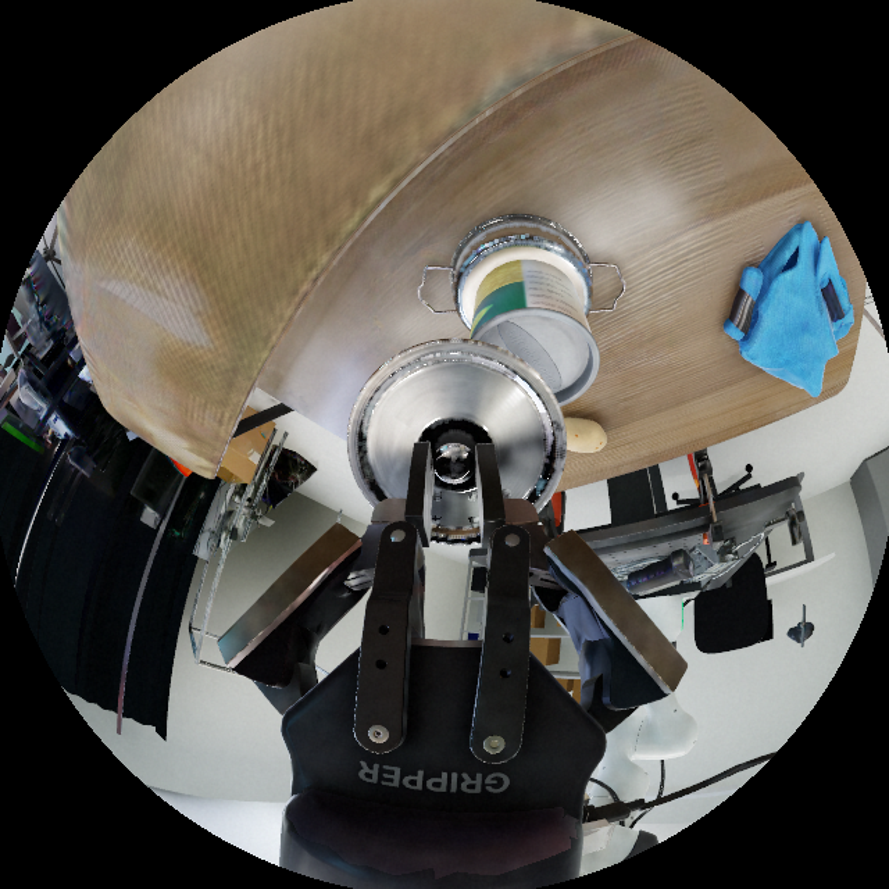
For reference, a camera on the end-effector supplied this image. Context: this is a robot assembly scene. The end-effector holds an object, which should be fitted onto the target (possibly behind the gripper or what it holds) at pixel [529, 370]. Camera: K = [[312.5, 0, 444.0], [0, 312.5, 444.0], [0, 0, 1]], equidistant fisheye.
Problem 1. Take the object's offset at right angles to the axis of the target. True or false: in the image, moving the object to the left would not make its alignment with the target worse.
False
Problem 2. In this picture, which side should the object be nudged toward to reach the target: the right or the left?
It should be nudged toward the right.
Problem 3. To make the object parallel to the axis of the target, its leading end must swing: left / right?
right
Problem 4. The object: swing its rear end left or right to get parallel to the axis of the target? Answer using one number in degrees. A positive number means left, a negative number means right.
4.9
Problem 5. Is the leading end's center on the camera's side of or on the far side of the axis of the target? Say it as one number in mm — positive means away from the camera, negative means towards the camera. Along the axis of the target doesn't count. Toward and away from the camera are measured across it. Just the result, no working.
13.3
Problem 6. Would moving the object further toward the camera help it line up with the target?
Yes
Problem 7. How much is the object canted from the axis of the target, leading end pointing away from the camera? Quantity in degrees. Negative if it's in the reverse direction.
36.2
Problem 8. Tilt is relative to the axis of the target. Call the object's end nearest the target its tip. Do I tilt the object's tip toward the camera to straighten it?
Yes.
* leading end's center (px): [455, 452]
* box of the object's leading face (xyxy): [364, 356, 549, 530]
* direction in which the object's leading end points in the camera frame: [0.08, -0.35, 0.93]
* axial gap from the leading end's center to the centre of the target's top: 40.9 mm
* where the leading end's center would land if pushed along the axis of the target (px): [465, 385]
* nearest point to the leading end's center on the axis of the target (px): [532, 440]
